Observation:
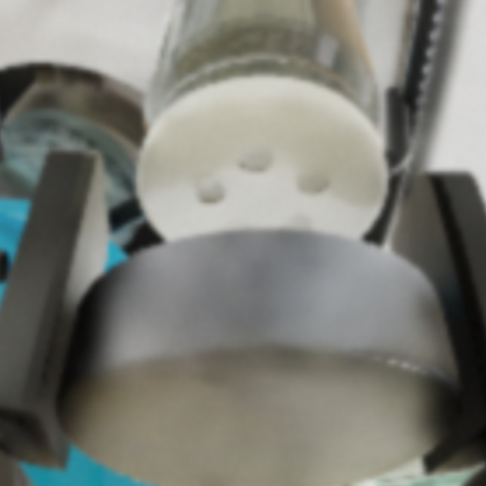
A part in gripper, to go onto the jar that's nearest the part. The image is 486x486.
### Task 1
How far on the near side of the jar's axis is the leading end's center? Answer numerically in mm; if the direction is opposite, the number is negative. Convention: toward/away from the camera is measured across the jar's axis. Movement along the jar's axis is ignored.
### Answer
+2
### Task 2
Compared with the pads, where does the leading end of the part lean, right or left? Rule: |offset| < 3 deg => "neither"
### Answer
neither
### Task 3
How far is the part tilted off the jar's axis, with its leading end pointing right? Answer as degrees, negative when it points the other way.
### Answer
-1
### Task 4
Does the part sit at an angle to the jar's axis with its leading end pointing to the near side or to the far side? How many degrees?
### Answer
0 deg
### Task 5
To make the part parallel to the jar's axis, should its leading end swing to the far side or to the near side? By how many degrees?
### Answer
0 deg
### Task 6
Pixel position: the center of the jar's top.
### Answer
[262, 199]
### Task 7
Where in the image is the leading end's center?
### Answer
[258, 341]
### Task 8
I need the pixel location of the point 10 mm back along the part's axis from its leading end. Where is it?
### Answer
[258, 413]
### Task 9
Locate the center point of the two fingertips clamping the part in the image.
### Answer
[258, 198]
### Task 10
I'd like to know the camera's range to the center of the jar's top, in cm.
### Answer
9.7 cm
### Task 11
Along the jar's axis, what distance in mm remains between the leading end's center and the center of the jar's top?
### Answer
27 mm
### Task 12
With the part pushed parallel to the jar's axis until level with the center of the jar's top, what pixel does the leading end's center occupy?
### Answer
[259, 189]
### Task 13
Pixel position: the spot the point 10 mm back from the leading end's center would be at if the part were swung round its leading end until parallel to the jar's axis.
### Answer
[257, 413]
